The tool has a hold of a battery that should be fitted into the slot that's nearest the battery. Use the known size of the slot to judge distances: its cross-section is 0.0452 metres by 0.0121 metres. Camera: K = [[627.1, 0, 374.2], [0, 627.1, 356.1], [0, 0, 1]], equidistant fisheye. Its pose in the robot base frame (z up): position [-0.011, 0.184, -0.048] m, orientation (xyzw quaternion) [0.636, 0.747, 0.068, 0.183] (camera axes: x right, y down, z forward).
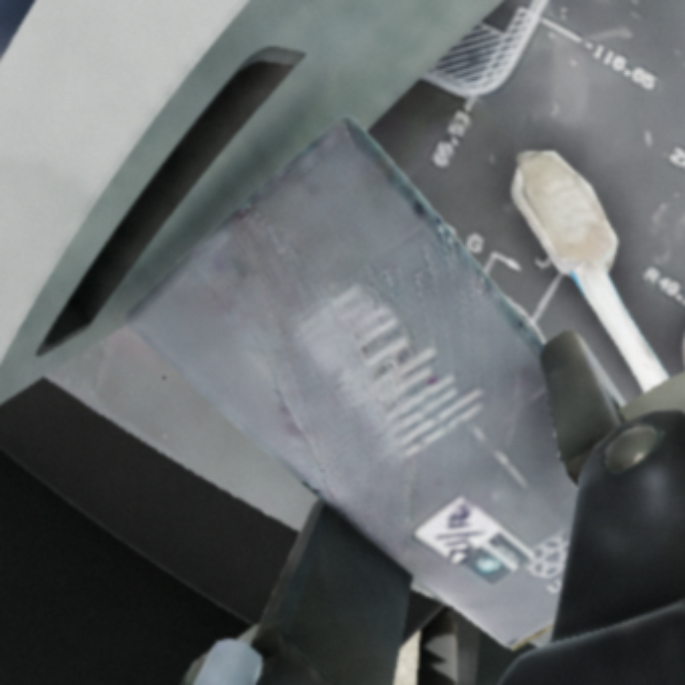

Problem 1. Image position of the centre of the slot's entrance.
(148, 216)
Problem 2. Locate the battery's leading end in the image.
(225, 213)
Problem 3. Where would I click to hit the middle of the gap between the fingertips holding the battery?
(472, 462)
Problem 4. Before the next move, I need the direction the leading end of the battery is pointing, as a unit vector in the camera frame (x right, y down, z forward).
[-0.65, -0.68, -0.33]
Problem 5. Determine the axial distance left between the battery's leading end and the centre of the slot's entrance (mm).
3.5 mm
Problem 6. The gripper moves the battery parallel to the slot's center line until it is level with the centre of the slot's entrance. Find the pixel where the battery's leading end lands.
(208, 195)
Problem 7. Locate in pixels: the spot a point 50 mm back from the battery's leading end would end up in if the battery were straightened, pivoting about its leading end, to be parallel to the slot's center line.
(479, 477)
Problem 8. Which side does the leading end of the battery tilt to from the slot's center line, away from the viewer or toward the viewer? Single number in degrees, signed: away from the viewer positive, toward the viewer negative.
-12
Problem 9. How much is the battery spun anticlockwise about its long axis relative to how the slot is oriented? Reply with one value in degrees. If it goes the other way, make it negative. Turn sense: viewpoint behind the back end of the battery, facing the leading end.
-11
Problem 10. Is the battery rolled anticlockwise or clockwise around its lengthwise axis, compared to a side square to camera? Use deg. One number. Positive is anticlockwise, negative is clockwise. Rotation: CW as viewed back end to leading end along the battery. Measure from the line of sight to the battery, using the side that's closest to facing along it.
15
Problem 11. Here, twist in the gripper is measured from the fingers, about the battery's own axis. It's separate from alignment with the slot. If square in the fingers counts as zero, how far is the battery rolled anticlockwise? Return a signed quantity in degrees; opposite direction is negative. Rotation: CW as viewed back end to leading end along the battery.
-7
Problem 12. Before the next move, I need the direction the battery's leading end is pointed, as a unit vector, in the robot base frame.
[-0.67, -0.71, 0.20]
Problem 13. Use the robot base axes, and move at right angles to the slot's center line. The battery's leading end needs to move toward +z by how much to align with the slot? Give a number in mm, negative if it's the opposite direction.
14.3
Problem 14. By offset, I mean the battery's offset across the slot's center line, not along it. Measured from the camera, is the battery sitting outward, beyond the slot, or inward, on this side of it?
Outward
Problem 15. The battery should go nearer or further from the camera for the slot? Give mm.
Nearer, 12.5 mm.
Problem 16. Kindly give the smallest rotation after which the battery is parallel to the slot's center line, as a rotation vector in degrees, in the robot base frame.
[9, -7, 5]
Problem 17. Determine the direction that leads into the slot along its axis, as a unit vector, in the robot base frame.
[-0.62, -0.79, 0.00]
